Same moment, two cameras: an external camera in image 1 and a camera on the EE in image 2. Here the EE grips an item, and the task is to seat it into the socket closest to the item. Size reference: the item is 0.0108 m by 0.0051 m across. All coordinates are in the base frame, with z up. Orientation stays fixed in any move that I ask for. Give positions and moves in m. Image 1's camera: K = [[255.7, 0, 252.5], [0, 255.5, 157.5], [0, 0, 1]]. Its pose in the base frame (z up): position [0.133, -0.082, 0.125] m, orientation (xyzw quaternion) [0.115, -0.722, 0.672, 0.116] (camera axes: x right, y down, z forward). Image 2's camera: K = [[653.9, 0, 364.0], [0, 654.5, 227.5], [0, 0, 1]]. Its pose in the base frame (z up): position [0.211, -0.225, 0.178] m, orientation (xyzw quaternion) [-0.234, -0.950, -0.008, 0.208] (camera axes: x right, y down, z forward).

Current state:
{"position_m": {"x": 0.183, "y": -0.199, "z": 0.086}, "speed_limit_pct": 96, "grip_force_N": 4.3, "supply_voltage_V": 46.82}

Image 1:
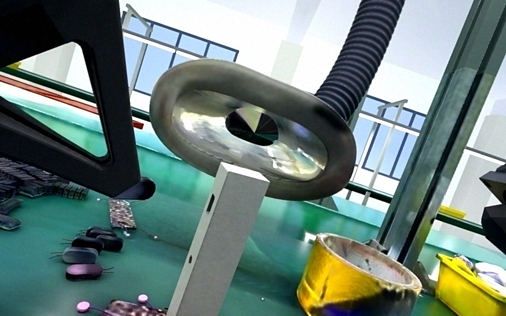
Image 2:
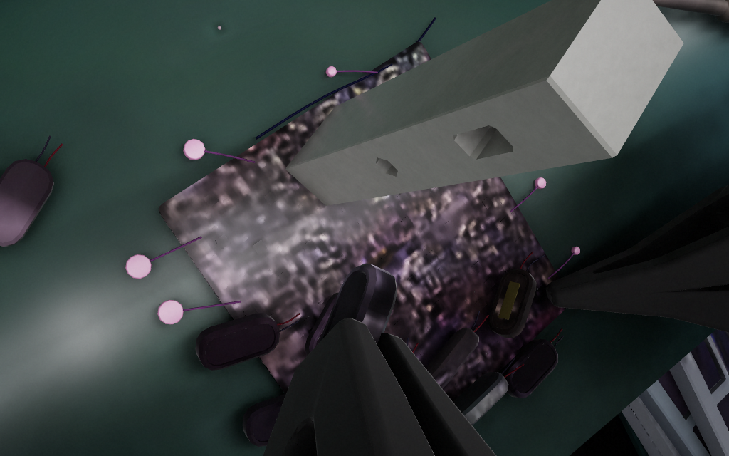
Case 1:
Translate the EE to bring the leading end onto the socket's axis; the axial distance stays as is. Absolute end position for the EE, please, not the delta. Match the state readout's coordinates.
{"x": 0.182, "y": -0.196, "z": 0.085}
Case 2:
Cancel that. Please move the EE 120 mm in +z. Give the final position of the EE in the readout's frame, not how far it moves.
{"x": 0.183, "y": -0.199, "z": 0.206}
